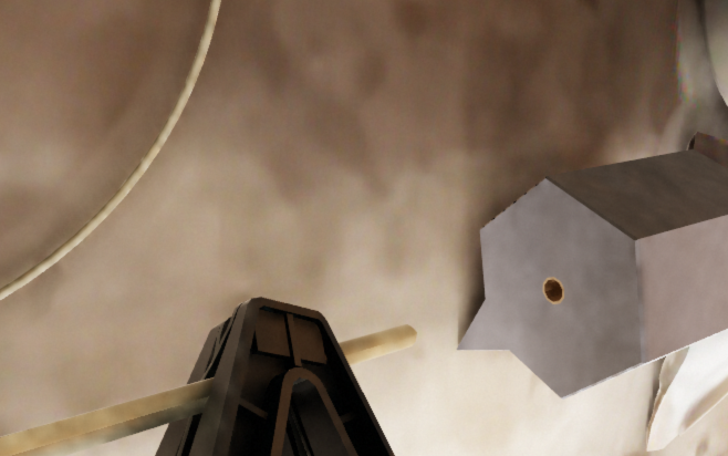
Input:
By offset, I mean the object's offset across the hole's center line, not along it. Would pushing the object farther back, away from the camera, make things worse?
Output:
No
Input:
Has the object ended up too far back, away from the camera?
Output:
No
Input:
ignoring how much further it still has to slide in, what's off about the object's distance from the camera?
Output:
it's too close
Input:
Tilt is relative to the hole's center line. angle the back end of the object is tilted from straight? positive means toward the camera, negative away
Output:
+15°
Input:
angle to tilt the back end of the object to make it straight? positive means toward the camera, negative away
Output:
-15°
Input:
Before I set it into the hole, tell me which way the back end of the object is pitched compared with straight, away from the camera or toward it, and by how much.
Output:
Toward the camera by 15°
